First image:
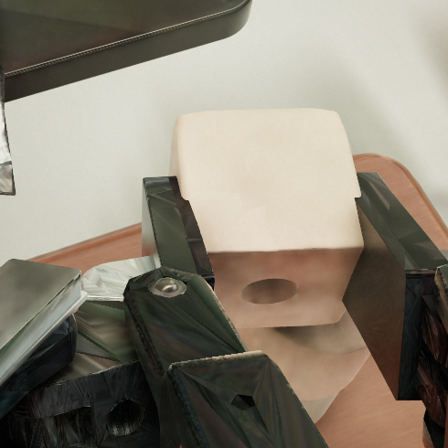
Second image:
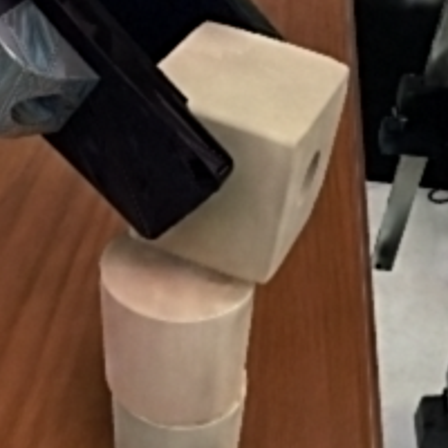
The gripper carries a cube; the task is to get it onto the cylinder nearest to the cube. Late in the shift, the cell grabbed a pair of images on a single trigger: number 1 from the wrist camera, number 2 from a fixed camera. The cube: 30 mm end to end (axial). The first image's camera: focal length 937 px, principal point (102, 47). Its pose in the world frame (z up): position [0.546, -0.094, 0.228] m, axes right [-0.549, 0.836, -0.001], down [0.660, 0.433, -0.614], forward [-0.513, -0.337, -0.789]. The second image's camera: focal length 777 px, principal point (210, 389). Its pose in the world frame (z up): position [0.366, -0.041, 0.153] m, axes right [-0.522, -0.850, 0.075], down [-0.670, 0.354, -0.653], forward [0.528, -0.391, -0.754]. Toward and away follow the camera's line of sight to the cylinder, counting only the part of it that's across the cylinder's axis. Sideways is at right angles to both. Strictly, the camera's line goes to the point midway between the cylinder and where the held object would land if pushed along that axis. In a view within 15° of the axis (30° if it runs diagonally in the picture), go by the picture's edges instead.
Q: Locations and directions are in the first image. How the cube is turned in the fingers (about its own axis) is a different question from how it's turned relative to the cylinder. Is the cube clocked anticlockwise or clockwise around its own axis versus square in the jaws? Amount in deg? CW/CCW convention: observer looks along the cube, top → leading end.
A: 0°
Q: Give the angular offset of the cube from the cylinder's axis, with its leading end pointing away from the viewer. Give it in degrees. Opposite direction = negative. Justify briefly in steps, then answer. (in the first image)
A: Leading end at (248, 259)
20 mm back along its center line: (262, 205)
If it were straight, that would be at (262, 209)
The difference has a component of 3.5 px away from the viewer
At about 4.99 px/mm, that's 3.5 / 4.99 = 0.7 mm
Its top leans asin(0.7 / 20) = 2° that way, so its leading end points toward the viewer
Answer: -2
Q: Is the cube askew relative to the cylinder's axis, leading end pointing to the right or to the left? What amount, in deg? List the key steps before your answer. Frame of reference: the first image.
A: Leading end at (248, 259)
20 mm back along its center line: (262, 205)
If it were straight, that would be at (262, 209)
The difference has a component of 2.0 px to the left
At about 5.84 px/mm, that's 2.0 / 5.84 = 0.3 mm
Its top leans asin(0.3 / 20) = 1° that way, so its leading end points to the right
Answer: right, 1°
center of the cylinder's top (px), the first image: (322, 278)
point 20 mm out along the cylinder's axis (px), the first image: (343, 230)
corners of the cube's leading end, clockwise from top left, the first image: (165, 198), (313, 194), (340, 326), (177, 331)
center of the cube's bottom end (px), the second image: (225, 220)
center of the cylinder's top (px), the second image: (178, 265)
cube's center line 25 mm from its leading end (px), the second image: (244, 101)
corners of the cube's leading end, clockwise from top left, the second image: (192, 160), (317, 204), (265, 292), (125, 239)
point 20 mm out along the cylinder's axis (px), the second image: (184, 171)
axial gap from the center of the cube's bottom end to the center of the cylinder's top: 2.1 mm
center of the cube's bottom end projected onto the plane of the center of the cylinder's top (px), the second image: (224, 229)
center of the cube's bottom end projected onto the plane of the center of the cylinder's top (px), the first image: (247, 264)
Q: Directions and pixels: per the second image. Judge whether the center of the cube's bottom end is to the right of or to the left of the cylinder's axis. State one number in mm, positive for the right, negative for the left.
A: +8.1
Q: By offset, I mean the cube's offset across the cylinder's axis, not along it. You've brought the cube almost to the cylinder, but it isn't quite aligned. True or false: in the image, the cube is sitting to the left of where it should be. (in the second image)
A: False
